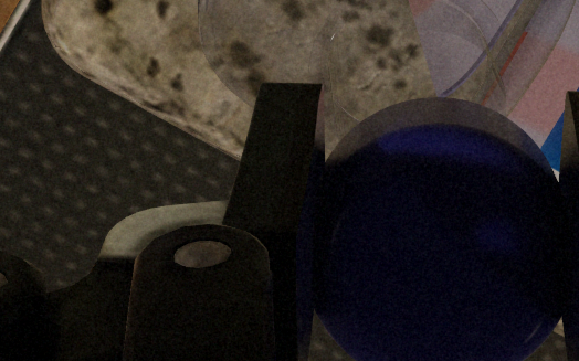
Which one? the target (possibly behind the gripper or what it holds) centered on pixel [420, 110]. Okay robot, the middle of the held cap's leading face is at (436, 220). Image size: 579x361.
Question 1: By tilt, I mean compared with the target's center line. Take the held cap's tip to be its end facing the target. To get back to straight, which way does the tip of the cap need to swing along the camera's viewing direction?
Toward the camera
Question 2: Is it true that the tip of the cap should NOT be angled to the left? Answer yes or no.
no
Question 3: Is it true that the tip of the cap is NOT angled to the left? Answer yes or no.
yes
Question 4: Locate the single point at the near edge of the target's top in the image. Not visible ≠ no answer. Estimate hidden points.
(400, 32)
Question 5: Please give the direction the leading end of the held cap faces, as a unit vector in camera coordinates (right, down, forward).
[0.04, -0.16, 0.99]
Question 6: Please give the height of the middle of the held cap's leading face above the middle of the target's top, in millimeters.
31.5
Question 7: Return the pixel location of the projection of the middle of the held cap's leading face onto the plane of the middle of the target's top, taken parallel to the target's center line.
(409, 112)
